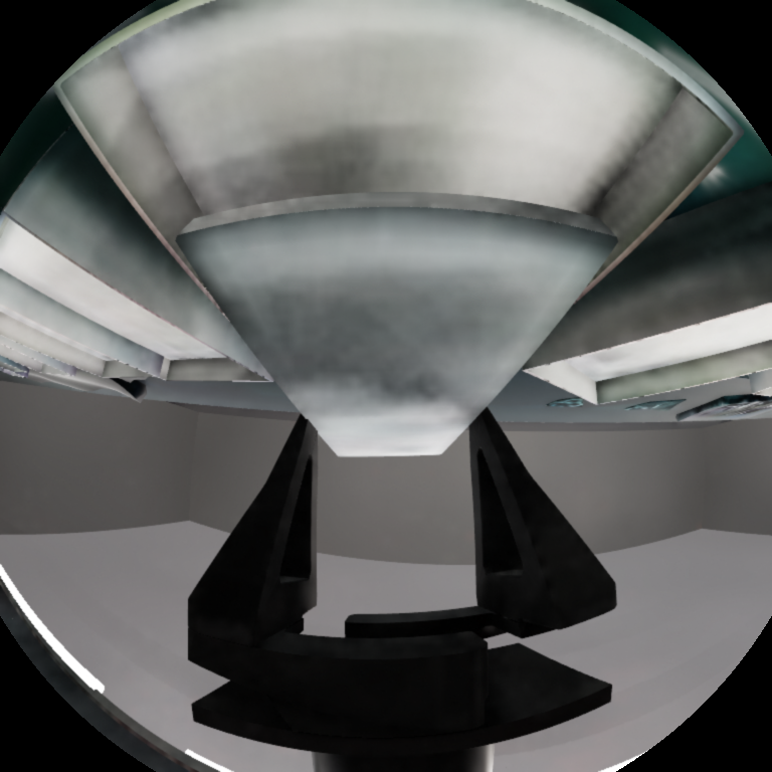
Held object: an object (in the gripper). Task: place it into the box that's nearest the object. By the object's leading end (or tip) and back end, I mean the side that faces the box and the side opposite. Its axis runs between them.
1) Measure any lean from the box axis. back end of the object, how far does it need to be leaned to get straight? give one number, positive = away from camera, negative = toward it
+8.1°
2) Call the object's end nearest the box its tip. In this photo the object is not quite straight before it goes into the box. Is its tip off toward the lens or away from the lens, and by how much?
Away from the lens, 8.1°
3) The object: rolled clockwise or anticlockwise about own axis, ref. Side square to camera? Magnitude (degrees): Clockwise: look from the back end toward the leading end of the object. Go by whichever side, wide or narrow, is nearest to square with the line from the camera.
1.5 deg clockwise
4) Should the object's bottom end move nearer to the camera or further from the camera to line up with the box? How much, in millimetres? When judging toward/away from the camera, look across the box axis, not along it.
17.6 mm nearer
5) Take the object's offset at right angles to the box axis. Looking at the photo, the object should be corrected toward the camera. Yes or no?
Yes
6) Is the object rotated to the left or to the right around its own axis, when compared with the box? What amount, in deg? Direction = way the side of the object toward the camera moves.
3.0 deg left
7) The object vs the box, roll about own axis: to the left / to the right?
left
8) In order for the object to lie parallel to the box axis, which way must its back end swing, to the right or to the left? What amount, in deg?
4.7 deg left
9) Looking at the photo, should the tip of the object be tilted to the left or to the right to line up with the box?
To the right.
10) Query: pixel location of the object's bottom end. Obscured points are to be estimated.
(393, 403)
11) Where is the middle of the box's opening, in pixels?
(379, 311)
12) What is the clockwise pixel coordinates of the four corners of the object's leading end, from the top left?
(186, 218), (604, 217), (442, 446), (340, 448)
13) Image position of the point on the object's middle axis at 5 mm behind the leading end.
(393, 417)
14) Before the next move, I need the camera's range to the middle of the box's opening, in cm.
9.8 cm
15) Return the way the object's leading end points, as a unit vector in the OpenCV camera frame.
[-0.02, -0.92, 0.38]
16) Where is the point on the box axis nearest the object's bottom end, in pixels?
(372, 390)
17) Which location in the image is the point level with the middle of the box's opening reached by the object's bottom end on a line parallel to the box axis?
(397, 335)
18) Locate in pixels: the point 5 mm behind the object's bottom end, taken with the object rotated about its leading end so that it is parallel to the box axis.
(392, 418)
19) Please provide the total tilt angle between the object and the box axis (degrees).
9.3
